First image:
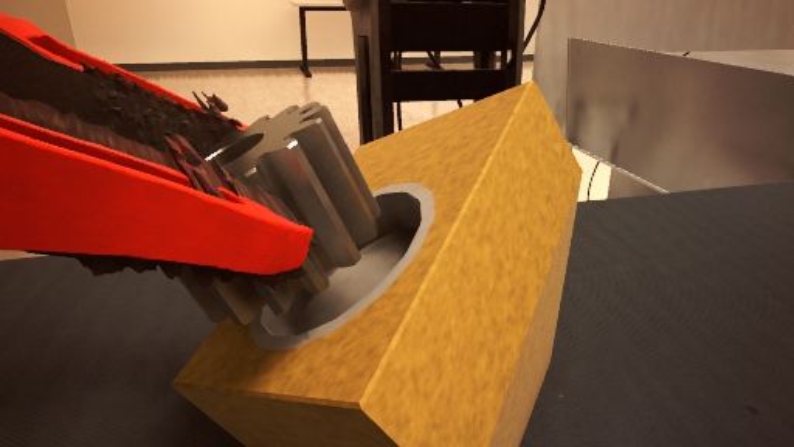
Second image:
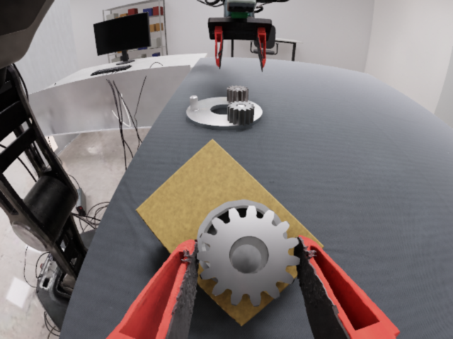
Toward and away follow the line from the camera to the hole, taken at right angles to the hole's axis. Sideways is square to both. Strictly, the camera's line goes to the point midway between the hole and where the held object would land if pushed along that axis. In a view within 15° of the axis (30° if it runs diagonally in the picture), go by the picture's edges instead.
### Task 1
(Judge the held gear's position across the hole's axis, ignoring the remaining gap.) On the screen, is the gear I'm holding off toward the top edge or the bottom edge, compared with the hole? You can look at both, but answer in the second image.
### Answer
bottom
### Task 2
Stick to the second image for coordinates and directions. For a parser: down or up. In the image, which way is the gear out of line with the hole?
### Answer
down
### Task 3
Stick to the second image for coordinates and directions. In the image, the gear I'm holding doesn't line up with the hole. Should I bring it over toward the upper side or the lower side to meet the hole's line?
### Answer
upper
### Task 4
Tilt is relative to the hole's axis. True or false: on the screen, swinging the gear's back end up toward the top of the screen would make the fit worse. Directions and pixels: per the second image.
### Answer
True
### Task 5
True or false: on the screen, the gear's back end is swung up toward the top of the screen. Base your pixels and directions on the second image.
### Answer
True
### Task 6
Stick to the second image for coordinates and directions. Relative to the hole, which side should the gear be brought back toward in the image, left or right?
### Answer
Left
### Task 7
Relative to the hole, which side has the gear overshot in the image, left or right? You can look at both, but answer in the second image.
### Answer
Right
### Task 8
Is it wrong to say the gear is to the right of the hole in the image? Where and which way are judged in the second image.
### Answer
No
